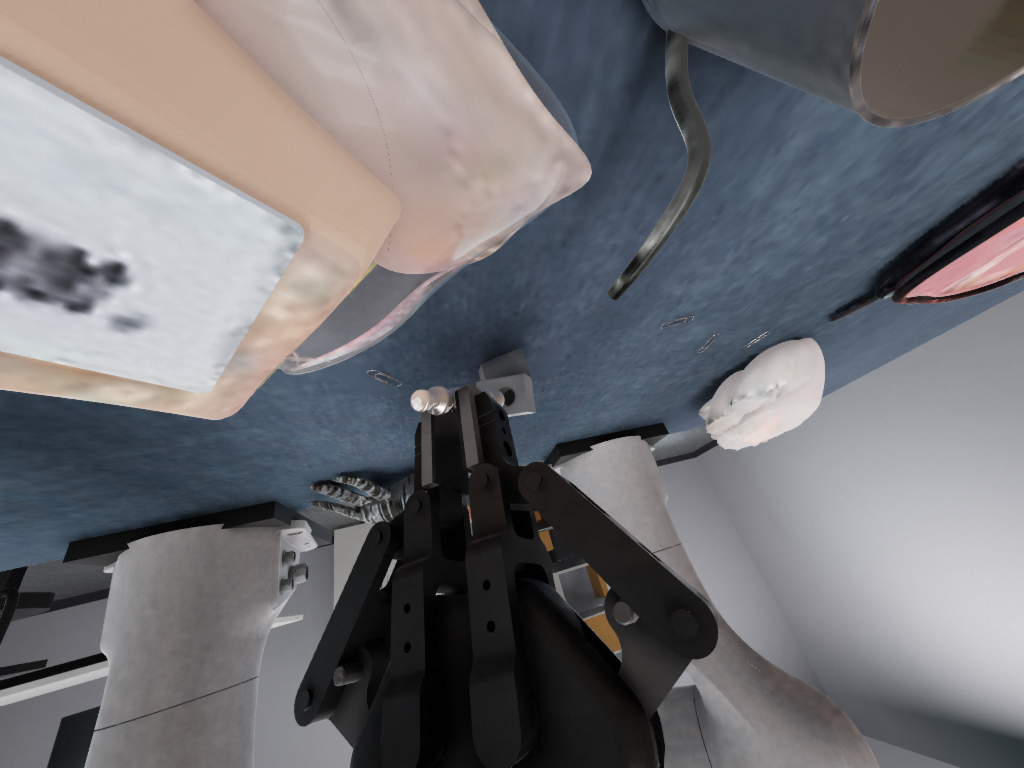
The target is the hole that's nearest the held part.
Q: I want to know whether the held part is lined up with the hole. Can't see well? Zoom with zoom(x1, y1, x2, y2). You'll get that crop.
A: zoom(450, 340, 550, 440)
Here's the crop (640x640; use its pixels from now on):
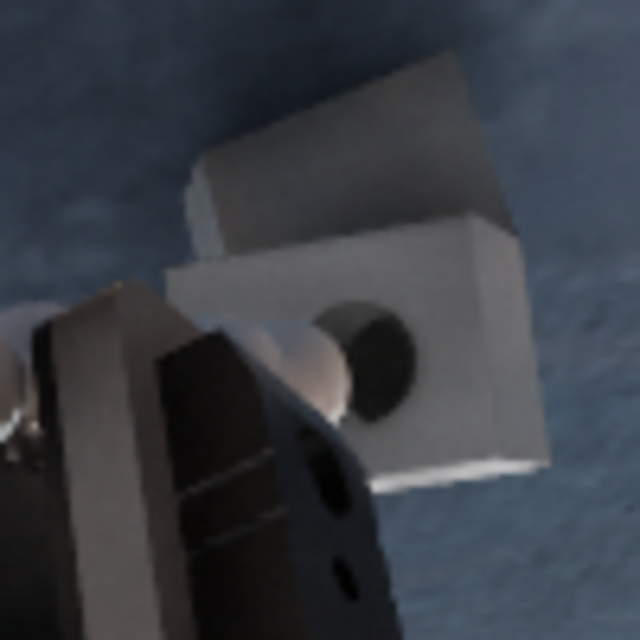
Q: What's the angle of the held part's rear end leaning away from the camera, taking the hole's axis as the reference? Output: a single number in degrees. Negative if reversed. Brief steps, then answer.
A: Leading end at [293, 383]
50 mm back along its center line: [42, 386]
If it were straight, that would be at [55, 334]
The difference has a component of 2.2 px further from the camera
At about 13.01 px/mm, that's 2.2 / 13.01 = 0.2 mm
Its rear end leans asin(0.2 / 50) = 0° that way
Final answer: 0
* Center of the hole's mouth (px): [356, 362]
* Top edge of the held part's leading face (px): [305, 322]
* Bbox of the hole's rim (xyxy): [296, 300, 416, 425]
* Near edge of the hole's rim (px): [414, 375]
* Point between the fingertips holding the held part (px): [65, 491]
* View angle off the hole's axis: 18 degrees
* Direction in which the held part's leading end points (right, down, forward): [0.30, 0.04, 0.95]
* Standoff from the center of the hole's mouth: 12.6 mm
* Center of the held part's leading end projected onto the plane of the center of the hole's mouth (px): [335, 392]
